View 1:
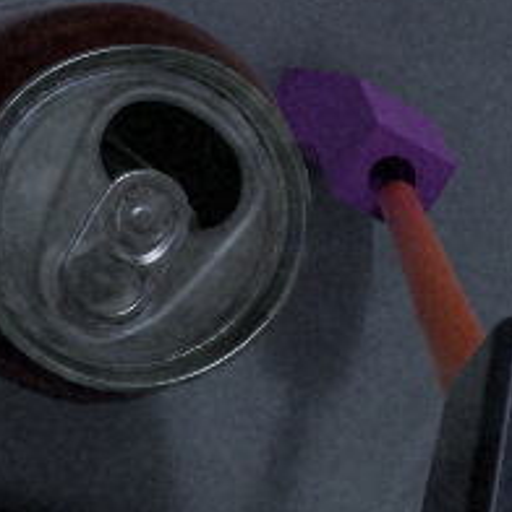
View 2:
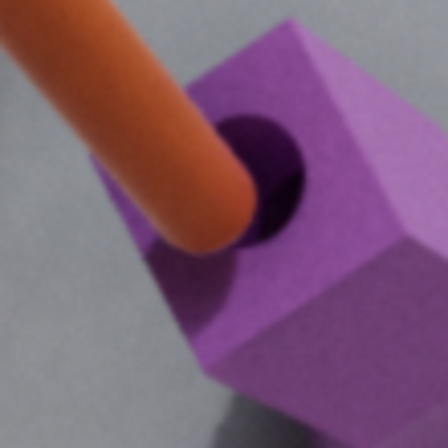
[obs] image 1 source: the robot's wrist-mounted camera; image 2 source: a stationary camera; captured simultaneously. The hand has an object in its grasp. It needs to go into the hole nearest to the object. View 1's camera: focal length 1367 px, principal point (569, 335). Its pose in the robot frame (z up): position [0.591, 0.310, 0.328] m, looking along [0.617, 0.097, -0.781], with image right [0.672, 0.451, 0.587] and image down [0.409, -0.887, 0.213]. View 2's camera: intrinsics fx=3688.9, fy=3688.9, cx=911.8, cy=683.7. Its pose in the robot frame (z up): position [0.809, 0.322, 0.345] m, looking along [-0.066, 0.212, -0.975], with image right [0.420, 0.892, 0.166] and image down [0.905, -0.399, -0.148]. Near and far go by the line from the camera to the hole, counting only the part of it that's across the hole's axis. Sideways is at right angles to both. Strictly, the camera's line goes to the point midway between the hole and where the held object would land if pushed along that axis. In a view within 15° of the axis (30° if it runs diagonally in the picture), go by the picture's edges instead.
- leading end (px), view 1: (397, 198)
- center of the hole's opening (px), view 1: (391, 178)
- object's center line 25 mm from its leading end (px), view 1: (406, 219)
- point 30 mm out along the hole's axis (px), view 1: (415, 234)
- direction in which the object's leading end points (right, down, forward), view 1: [-0.19, -0.27, 0.95]
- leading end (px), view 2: (208, 208)
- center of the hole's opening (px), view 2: (241, 181)
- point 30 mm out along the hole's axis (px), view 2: (56, 69)
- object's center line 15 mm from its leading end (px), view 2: (127, 110)
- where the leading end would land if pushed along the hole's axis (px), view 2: (229, 220)
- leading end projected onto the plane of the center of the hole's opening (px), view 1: (394, 191)
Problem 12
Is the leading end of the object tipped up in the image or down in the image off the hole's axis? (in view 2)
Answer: down
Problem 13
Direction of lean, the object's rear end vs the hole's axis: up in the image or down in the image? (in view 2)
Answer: up
